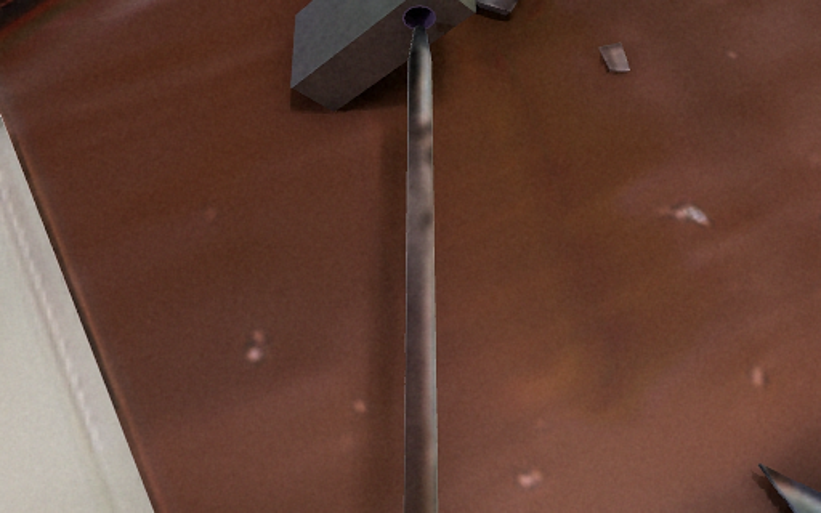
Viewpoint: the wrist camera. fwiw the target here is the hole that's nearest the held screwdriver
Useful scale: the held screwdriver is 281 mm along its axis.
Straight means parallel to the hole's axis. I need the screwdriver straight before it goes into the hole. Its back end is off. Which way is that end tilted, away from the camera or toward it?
Toward the camera.

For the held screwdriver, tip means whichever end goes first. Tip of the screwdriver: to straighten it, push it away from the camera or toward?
Toward

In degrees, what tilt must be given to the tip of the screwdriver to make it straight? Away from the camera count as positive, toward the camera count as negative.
-5°
